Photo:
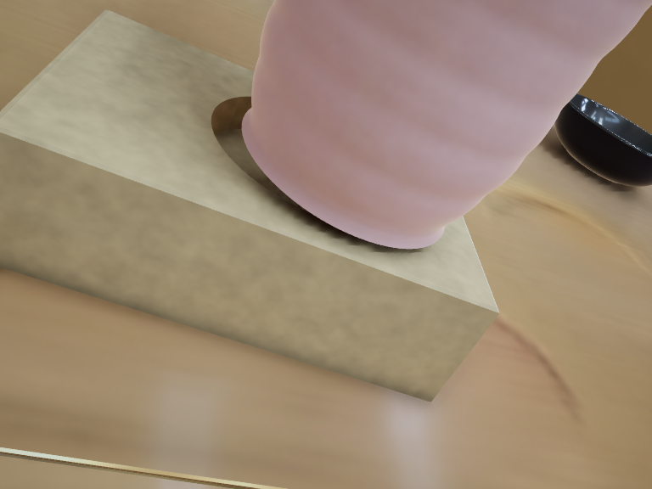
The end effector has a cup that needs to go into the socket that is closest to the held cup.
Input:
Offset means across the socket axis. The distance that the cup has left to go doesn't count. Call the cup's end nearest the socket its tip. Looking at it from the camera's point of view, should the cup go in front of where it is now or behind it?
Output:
behind
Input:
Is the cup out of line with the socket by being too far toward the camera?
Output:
Yes
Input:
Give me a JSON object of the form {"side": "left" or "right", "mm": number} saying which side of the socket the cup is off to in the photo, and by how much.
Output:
{"side": "right", "mm": 7.3}
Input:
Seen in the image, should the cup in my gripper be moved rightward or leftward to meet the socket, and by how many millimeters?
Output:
Leftward, 7.3 mm
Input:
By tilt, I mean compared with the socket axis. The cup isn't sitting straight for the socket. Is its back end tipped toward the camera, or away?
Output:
Toward
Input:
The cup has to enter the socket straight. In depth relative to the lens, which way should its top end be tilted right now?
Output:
Away from the lens
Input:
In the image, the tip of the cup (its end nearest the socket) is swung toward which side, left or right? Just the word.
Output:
left
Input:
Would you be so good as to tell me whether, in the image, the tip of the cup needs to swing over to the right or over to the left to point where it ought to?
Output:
It needs to swing 3.4° over to the right.
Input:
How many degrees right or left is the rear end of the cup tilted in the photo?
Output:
3.4° right.
